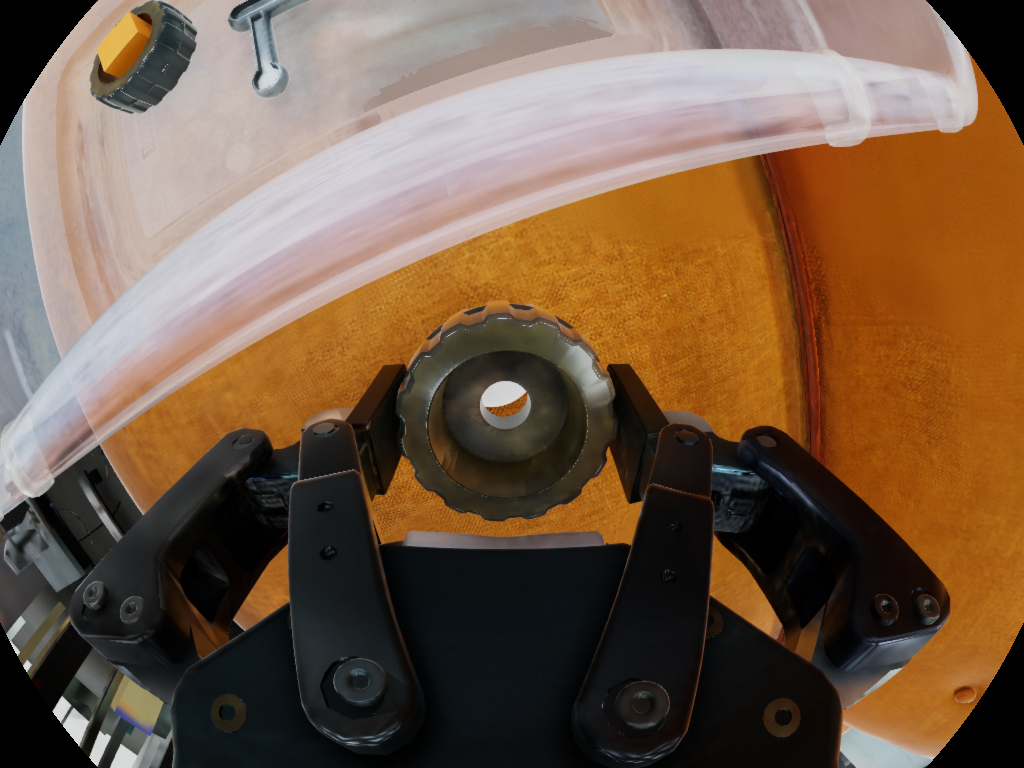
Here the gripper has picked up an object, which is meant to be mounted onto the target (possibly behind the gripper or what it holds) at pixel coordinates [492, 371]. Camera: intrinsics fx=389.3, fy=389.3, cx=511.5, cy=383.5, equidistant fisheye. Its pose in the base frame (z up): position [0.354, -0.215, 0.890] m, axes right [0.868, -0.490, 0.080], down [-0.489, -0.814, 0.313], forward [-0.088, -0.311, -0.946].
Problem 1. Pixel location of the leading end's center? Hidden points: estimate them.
x=504, y=394
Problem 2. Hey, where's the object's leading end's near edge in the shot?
x=490, y=300
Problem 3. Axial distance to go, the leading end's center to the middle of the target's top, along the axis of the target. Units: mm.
2.6 mm
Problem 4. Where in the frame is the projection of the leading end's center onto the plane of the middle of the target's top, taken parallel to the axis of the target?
x=503, y=391
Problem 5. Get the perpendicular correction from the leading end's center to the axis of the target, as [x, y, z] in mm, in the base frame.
[0.3, 8.0, 0.0]
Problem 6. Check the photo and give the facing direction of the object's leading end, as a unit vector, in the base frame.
[0.00, -0.06, -1.00]
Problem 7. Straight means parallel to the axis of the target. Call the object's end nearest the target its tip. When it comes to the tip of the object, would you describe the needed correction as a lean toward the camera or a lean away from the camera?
Toward
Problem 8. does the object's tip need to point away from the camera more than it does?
no
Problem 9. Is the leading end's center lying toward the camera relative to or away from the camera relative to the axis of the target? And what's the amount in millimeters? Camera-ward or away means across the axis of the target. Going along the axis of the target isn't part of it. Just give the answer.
away, 7.5 mm
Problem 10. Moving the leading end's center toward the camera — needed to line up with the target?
yes
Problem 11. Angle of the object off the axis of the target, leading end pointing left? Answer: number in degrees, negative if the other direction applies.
-1
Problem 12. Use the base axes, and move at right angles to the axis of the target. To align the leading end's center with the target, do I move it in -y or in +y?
+y
